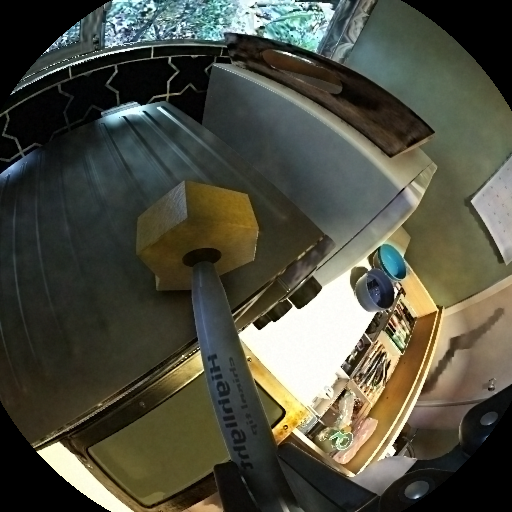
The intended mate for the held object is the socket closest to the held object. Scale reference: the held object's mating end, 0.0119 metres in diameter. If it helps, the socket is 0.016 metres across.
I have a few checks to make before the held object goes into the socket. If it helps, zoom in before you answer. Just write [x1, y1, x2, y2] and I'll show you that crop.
[120, 190, 280, 350]
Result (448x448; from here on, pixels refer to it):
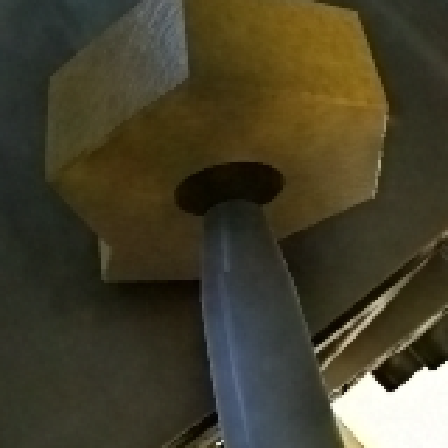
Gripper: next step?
Swing the held object's back end 12° away from the camera, pivoting on its leading end. Shift the held object 2 mm towards the camera. Then push it straight in.
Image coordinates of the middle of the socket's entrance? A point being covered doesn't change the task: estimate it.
[229, 191]
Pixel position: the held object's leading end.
[233, 218]
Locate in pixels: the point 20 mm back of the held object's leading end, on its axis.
[259, 345]
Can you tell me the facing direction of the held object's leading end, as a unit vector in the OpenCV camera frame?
[-0.30, -0.75, 0.59]
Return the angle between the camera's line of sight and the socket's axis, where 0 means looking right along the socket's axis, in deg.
63
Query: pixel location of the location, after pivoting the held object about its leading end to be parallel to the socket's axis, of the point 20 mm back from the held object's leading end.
[260, 355]
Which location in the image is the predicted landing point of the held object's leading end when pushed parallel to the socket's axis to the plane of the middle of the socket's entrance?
[229, 199]
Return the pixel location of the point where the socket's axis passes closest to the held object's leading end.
[232, 211]
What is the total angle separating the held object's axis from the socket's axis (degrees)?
12
